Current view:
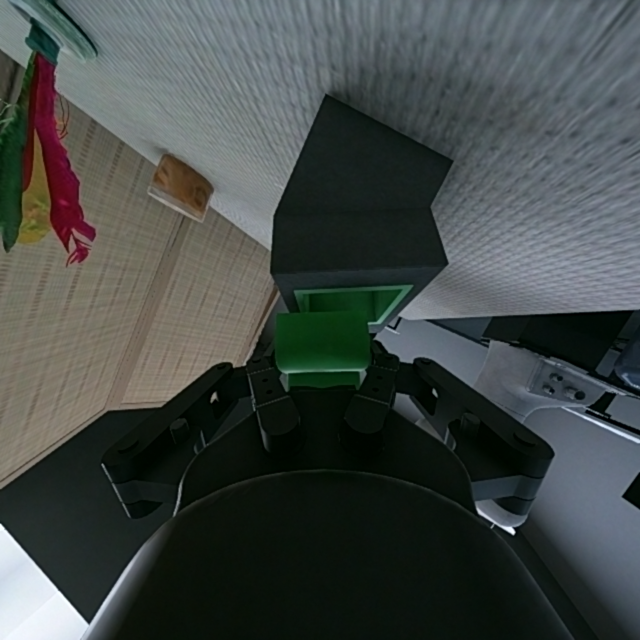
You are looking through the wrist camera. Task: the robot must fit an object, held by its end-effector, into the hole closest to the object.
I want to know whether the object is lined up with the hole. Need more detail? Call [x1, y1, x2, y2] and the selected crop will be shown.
[240, 180, 490, 430]
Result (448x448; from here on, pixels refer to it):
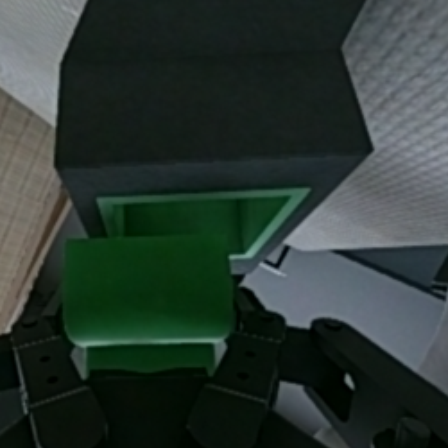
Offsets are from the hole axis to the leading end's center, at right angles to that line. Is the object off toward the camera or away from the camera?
away from the camera
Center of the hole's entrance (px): (191, 234)
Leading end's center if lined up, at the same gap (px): (193, 251)
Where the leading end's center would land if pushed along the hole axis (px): (146, 246)
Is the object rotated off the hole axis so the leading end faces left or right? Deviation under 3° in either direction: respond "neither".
neither
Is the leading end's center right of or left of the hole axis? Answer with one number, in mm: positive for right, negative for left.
-21
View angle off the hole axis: 67.9°
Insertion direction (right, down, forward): [-0.04, -0.94, 0.34]
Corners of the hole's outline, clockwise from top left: (110, 204), (292, 195), (245, 255), (124, 260)
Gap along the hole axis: 8 mm
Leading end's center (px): (146, 262)
